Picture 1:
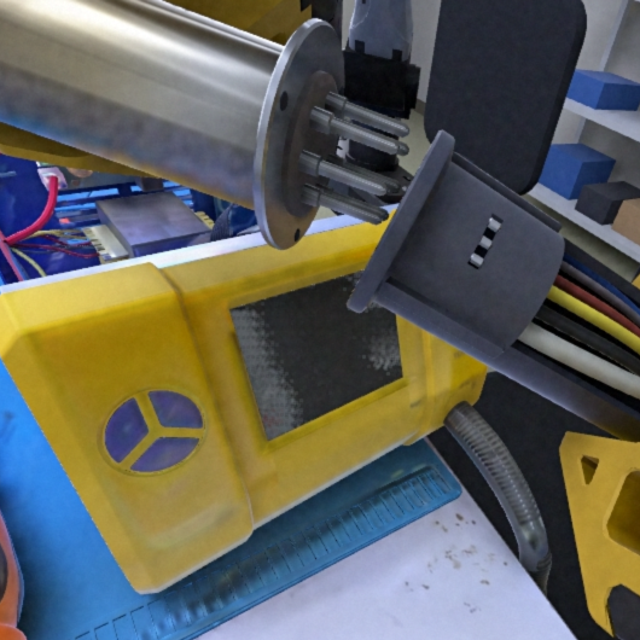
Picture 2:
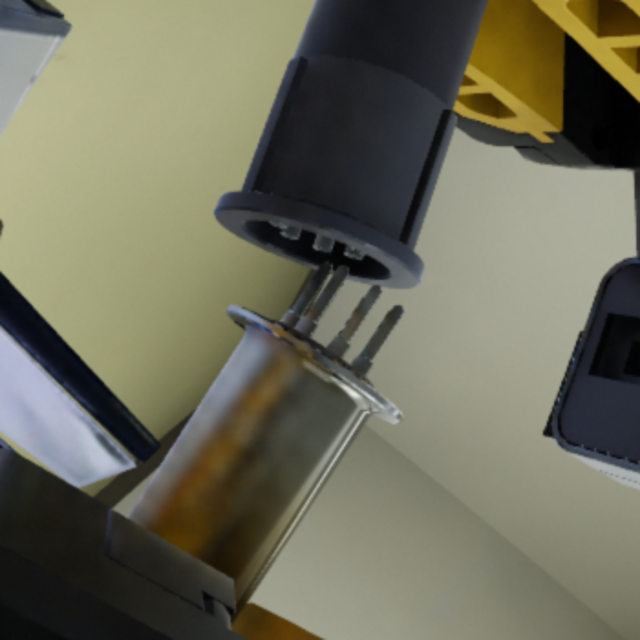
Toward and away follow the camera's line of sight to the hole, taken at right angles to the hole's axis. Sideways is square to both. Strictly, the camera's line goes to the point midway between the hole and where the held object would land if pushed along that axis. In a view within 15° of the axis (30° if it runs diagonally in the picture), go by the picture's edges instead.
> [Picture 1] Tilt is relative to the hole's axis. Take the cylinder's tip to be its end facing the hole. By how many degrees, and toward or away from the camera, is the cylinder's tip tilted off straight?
7.4 degrees, toward the camera.
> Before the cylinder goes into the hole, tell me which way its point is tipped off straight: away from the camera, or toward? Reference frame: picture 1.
Toward
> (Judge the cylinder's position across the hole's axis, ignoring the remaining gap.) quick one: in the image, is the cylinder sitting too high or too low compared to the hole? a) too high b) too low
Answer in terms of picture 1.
a
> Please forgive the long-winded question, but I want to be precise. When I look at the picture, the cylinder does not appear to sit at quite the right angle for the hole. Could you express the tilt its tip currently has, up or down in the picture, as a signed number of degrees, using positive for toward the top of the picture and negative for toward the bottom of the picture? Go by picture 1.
+11.8°
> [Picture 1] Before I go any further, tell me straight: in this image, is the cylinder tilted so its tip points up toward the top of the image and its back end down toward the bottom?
Yes
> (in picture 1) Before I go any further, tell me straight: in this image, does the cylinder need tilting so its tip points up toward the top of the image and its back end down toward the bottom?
No
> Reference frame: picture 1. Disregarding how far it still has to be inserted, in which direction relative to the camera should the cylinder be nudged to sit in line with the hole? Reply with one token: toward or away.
away
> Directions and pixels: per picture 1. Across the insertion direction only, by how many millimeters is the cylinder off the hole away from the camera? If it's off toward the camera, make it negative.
-6.8 mm
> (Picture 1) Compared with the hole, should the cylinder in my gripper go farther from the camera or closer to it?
It should go farther from the camera.
